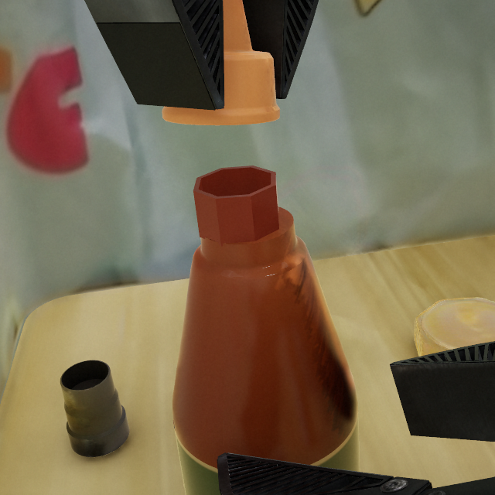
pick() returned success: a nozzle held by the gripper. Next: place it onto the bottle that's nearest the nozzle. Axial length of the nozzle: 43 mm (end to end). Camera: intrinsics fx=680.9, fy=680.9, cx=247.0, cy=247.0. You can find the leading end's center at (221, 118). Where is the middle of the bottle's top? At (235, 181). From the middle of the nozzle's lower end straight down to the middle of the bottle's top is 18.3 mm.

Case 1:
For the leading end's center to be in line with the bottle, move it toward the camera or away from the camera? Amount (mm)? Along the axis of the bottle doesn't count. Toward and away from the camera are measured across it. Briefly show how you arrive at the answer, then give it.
Leading end at (221, 118), bottle at (235, 181)
Gap along the axis ≈ 18.3 mm
Pushed straight on, it lands at (228, 180)
Its miss has a component of 1.8 px away from the camera
Scale that way ≈ 1.29 px/mm
Offset = 1.8 / 1.29 = 1.4 mm
Answer: toward, 1.4 mm

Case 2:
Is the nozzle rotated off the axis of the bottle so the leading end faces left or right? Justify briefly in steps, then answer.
Leading end at (221, 118)
10 mm back along its center line: (220, 81)
If it were straight, that would be at (217, 82)
The difference has a component of 3.5 px right
At about 3.7 px/mm, that's 3.5 / 3.7 = 0.9 mm
Its back end leans asin(0.9 / 10) = 5° that way, so its leading end points left
Answer: left

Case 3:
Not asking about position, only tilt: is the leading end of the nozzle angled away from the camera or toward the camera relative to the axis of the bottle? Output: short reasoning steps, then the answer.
If it were straight, the nozzle would be seen about 74° from end-on
It's seen about 84° from end-on
Its back end leans 84 - 74 = 10° away from the camera, so its leading end points toward the camera
Answer: toward

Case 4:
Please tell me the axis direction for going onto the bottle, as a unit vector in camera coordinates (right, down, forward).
[0.09, 0.88, 0.46]

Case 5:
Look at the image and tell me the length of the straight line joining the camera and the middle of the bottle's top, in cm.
19.6 cm
